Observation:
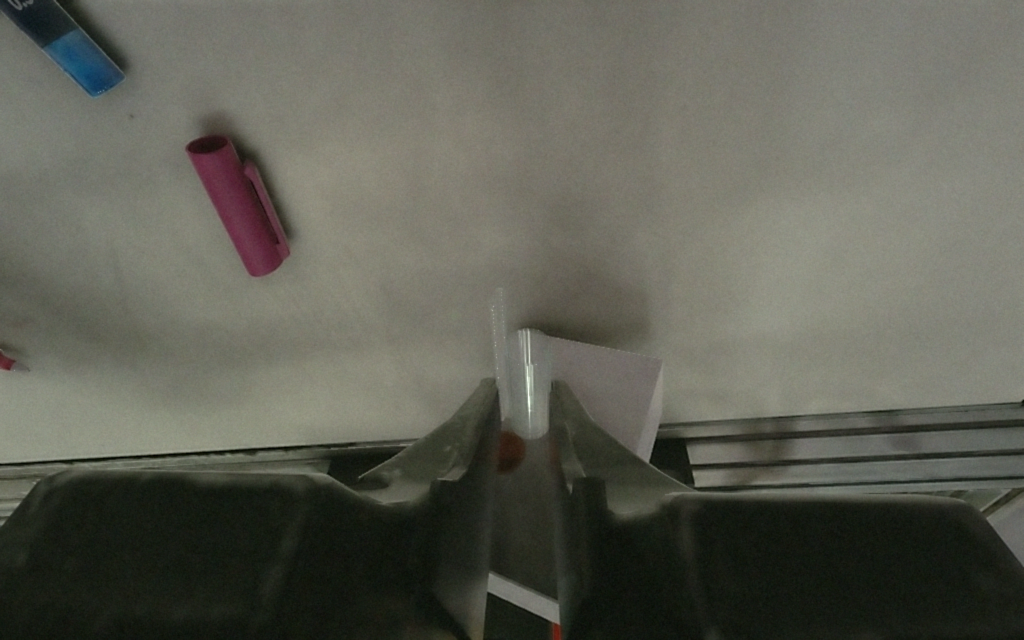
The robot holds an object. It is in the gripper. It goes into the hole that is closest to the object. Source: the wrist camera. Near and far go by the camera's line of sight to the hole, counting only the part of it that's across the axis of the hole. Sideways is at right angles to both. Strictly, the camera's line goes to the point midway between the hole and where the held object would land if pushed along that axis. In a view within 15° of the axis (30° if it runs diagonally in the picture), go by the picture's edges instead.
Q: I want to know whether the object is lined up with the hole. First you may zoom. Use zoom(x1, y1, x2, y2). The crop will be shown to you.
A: zoom(400, 260, 640, 500)
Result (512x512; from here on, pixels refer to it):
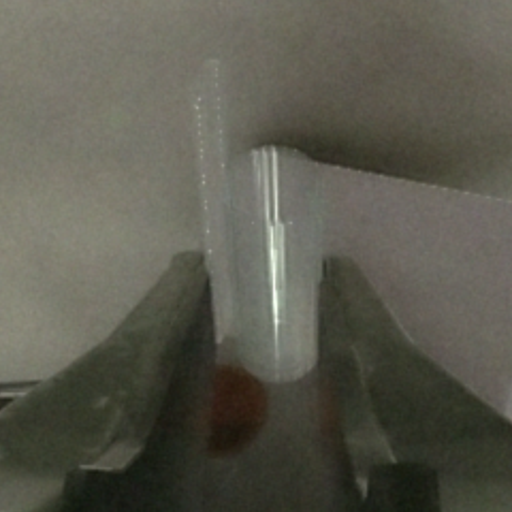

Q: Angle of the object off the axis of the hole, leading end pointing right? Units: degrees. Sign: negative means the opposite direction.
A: -9

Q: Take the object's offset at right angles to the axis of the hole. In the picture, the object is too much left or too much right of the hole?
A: Too much right
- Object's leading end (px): (267, 342)
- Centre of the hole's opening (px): (206, 406)
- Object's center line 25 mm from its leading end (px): (263, 236)
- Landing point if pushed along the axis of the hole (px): (279, 373)
